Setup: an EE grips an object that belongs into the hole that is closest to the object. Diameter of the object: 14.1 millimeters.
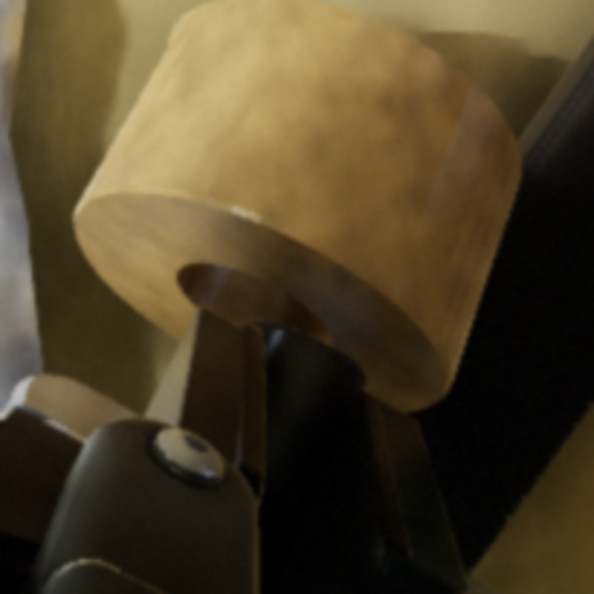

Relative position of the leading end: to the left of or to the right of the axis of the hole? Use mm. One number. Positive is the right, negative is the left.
7

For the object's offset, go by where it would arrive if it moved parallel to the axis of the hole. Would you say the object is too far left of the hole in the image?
No

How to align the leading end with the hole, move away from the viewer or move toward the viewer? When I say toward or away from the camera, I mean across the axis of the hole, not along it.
Away

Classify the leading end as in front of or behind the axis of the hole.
In front

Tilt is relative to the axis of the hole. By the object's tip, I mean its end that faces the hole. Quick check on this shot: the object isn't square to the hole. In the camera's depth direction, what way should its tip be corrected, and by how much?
Away from the camera, 7°

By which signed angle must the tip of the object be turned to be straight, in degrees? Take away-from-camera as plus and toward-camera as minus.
+7°
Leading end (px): (308, 344)
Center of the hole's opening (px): (252, 310)
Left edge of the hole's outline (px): (176, 274)
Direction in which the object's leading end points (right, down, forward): [0.41, -0.80, 0.43]
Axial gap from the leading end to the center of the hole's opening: 2 mm
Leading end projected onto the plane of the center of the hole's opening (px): (315, 328)
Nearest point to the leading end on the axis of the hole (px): (245, 325)
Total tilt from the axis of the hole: 7°
